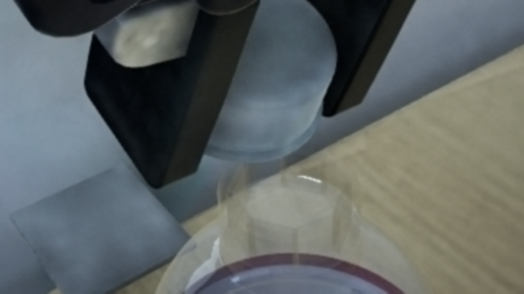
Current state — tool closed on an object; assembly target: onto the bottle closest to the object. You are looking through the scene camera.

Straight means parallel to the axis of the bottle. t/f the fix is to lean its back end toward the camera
false
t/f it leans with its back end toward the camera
true
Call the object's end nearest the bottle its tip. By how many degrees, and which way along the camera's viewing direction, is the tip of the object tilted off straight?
11° away from the camera
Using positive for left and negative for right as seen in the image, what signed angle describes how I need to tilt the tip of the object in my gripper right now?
-18°
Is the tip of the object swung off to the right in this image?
No.
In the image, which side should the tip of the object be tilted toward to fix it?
Right
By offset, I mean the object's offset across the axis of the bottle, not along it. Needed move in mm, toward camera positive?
-8.8 mm
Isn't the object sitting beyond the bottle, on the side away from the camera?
No
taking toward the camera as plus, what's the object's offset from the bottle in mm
+8.8 mm
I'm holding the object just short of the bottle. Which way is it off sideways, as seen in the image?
Left.
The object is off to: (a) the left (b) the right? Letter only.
a
